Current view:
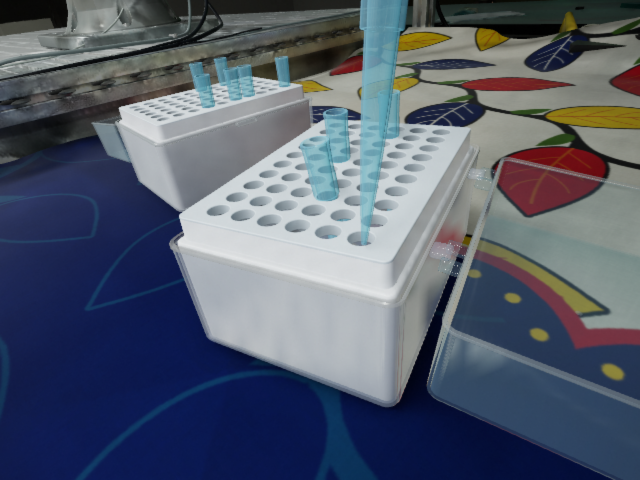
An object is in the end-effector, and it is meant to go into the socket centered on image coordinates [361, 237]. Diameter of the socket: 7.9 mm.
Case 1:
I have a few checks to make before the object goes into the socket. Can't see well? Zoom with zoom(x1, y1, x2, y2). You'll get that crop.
zoom(250, 110, 450, 310)
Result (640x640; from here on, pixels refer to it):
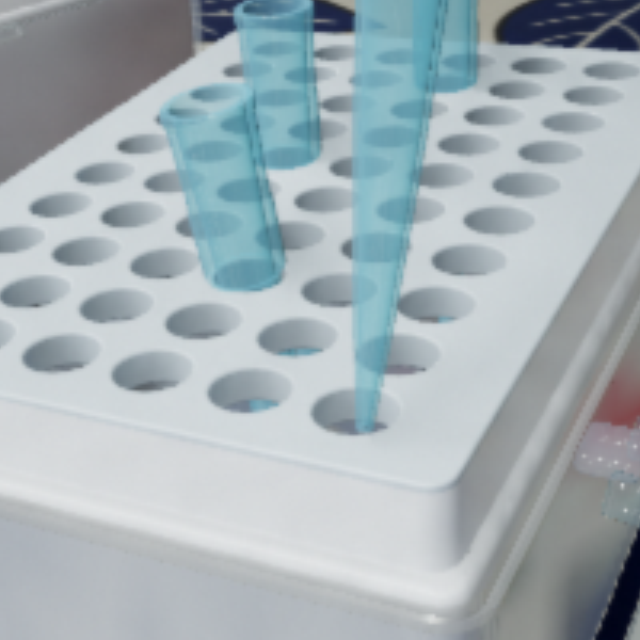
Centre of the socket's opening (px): (356, 408)
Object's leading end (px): (364, 427)
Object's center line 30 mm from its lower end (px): (394, 85)
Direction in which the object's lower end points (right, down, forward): [-0.01, 0.83, 0.56]
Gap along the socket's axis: 2 mm
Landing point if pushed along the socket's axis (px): (365, 442)
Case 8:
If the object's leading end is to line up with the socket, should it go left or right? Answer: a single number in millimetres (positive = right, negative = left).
-1
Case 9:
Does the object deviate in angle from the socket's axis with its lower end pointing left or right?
Left
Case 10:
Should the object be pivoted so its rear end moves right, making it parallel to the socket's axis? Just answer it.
No
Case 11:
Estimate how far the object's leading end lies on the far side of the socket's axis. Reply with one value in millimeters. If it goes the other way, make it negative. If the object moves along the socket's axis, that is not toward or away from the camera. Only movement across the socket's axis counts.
-5
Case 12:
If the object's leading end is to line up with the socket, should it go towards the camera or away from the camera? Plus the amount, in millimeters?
Away, 5 mm
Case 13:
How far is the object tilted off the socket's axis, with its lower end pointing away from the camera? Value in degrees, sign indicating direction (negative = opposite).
0.9
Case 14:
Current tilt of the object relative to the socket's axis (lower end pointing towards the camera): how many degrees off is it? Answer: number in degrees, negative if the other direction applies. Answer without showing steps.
-0.9
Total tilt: 5.9 degrees
